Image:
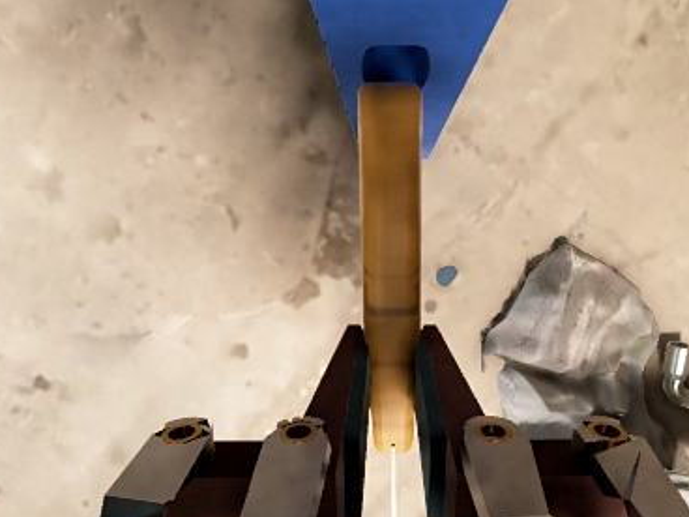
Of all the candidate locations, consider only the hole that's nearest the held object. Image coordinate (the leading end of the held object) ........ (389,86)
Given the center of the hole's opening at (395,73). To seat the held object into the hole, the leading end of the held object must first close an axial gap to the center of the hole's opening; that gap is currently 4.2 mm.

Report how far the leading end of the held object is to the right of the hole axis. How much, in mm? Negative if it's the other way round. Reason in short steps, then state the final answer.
Leading end at (389,86), hole at (395,73)
Gap along the axis ≈ 4.2 mm
Pushed straight in, it lands at (389,69)
Its miss has a component of 6.1 px to the left
Scale that way ≈ 3.75 px/mm
Offset = 6.1 / 3.75 = 1.6 mm
So: -1.6
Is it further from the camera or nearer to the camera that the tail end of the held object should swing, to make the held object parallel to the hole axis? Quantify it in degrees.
6 degrees nearer
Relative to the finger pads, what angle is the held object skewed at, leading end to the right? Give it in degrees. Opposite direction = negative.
-1
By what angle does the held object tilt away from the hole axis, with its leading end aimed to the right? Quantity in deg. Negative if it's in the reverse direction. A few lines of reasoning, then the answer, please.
Leading end at (389,86)
50 mm back along its center line: (391,272)
If it were straight, that would be at (392,275)
The difference has a component of 0.6 px to the left
At about 3.52 px/mm, that's 0.6 / 3.52 = 0.2 mm
Its tail end leans asin(0.2 / 50) = 0° that way
So: 0
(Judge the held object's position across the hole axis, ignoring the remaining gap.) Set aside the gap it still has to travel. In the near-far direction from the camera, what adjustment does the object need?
Move it farther from the camera.
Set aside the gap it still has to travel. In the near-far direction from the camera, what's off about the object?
It's too near the camera.
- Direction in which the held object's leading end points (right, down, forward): [-0.01, -0.97, -0.24]
